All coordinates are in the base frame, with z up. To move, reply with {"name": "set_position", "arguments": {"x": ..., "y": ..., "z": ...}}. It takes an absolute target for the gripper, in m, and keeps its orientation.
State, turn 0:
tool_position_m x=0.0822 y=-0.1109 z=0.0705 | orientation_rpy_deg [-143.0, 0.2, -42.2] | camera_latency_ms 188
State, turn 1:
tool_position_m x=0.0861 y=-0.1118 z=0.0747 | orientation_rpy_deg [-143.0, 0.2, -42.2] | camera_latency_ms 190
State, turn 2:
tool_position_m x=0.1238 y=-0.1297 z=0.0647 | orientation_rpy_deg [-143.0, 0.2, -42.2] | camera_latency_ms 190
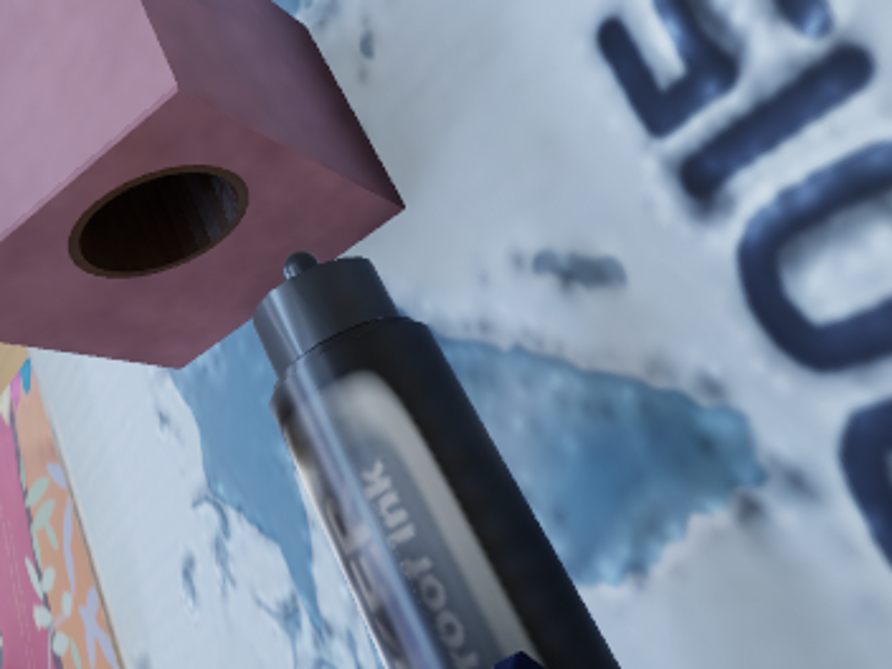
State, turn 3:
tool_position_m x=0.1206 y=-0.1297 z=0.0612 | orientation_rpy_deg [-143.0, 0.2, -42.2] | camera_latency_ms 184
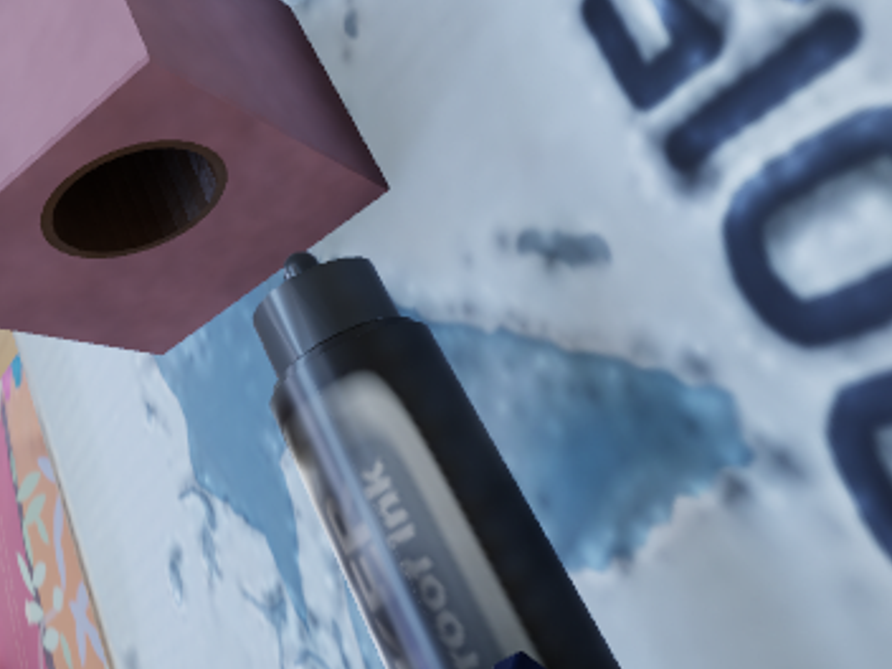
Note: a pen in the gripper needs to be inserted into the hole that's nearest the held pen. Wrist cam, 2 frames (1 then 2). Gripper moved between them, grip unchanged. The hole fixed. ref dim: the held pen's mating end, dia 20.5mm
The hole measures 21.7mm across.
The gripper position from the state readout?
x=0.1206 y=-0.1297 z=0.0612
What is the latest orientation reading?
[-143.0, 0.2, -42.2]
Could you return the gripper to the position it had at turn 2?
{"name": "set_position", "arguments": {"x": 0.1238, "y": -0.1297, "z": 0.0647}}
